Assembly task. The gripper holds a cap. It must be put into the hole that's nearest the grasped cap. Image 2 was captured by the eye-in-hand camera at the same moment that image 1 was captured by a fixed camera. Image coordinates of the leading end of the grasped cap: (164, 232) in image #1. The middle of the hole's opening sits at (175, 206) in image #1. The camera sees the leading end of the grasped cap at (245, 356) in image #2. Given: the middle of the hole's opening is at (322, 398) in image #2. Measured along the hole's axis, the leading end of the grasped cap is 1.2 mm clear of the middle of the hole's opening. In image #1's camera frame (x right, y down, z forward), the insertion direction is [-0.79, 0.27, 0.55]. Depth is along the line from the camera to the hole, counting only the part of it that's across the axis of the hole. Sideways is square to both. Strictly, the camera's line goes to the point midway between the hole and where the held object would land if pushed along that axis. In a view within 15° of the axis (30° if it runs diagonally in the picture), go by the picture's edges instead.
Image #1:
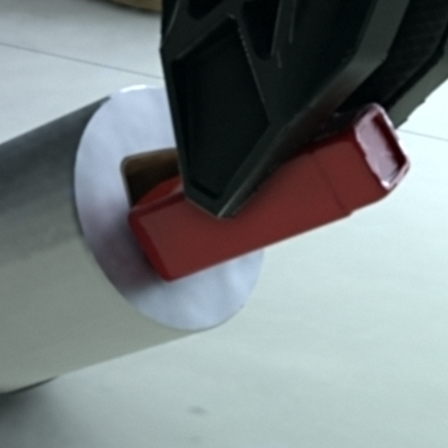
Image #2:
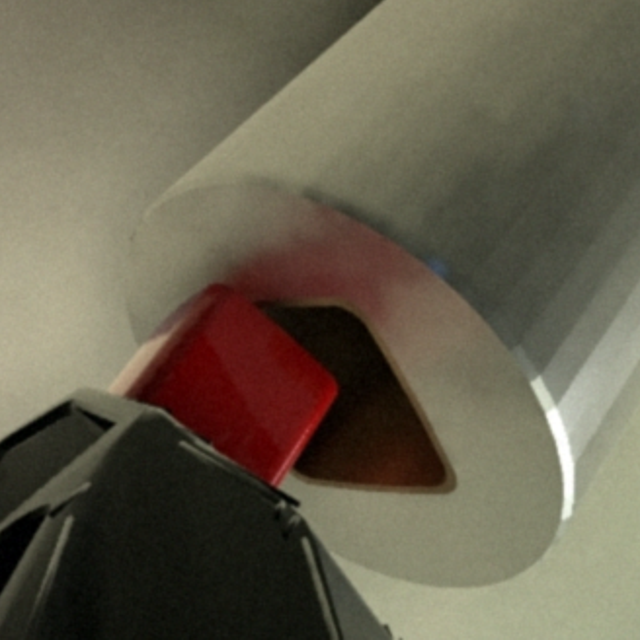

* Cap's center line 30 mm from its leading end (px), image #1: (349, 161)
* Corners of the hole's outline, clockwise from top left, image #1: (119, 160), (198, 147), (229, 250), (151, 269)
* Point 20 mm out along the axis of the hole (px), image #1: (284, 165)
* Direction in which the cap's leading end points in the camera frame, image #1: [-0.84, 0.31, 0.45]
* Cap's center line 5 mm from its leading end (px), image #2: (205, 412)
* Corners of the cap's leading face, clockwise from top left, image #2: (150, 328), (219, 271), (350, 388), (268, 432)
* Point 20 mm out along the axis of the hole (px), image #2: (128, 628)
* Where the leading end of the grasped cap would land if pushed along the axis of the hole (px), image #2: (256, 345)
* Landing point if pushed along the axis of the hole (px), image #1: (158, 235)

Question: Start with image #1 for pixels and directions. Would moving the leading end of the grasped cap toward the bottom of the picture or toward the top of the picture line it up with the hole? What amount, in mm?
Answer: Up, 2.7 mm

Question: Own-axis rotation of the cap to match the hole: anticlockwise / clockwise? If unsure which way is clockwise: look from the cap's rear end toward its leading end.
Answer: Clockwise

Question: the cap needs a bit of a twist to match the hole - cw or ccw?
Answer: cw

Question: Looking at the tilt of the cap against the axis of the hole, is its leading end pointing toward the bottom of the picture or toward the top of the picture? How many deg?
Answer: Down, 1°

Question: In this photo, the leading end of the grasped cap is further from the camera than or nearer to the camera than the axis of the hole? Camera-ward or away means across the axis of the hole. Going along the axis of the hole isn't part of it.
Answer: Nearer

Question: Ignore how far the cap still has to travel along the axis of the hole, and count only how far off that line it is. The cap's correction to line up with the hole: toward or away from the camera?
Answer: Away

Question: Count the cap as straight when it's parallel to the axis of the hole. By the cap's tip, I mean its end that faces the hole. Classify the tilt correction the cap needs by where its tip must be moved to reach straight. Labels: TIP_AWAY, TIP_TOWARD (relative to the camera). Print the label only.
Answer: TIP_AWAY

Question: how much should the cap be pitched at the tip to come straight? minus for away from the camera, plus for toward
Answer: -6°
